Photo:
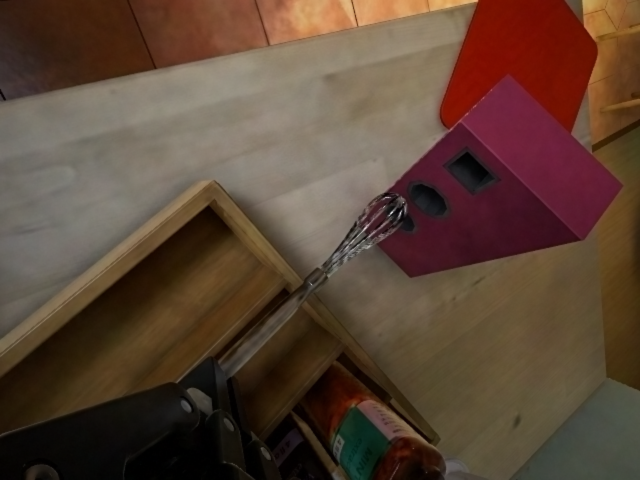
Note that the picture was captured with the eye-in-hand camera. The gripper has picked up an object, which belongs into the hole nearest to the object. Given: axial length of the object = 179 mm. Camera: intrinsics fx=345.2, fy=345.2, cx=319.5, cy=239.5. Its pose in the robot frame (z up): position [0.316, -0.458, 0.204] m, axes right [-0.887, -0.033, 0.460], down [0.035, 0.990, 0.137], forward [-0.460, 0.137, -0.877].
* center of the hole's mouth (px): (428, 200)
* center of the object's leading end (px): (401, 198)
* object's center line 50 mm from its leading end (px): (331, 266)
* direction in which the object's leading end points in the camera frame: [0.71, -0.66, 0.24]
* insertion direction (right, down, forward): [0.69, -0.68, 0.26]
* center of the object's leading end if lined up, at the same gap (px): (413, 215)
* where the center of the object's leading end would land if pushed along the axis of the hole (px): (415, 183)

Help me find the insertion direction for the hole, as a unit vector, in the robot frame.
[-0.75, -0.66, 0.00]

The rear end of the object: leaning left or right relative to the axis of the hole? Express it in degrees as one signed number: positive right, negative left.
-1.6

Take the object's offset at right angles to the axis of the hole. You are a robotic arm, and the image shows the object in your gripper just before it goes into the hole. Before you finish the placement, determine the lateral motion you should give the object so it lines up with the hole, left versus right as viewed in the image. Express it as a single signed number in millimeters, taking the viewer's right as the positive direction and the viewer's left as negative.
+10.3 mm

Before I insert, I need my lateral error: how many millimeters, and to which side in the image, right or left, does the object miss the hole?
10.3 mm, left

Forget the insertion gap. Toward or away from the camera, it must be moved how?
Away from the camera

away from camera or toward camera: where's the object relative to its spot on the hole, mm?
toward camera, 4.2 mm
